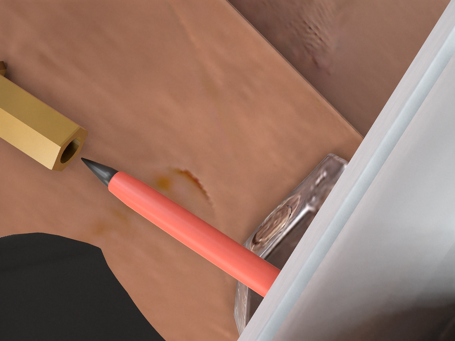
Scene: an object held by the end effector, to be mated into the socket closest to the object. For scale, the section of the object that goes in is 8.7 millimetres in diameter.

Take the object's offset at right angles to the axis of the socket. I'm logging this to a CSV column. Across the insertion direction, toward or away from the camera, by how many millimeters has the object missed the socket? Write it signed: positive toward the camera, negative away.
-4.7
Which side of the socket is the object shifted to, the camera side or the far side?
The far side, 4.7 mm.
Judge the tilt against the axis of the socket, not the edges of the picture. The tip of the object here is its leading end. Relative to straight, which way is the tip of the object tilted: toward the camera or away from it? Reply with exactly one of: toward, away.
away
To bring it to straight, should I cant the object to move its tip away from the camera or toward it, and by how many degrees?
Tip toward the camera, 10°
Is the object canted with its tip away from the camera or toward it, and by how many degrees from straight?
Tip away from the camera, 10°
